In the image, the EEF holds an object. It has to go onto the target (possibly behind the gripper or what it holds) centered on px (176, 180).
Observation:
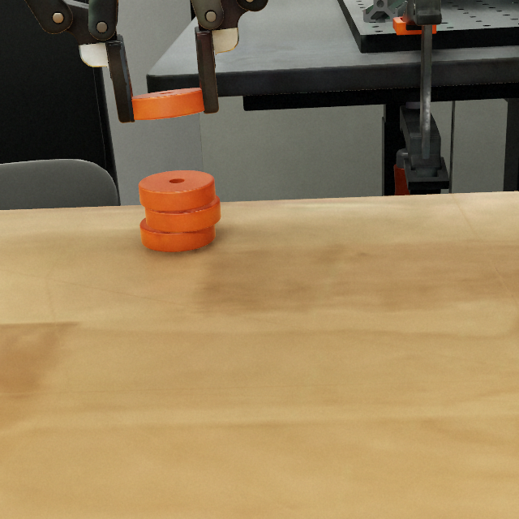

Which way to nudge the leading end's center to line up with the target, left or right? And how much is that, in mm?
0 mm
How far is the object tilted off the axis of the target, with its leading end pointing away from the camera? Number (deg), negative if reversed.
-7
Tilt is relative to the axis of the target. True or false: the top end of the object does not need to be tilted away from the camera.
True
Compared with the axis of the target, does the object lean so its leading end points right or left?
Right
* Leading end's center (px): (169, 114)
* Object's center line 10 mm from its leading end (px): (166, 93)
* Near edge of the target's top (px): (177, 192)
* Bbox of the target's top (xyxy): [138, 169, 214, 192]
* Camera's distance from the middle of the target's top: 42.0 cm
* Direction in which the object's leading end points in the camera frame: [0.12, 0.96, 0.26]
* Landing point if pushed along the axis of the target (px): (175, 180)
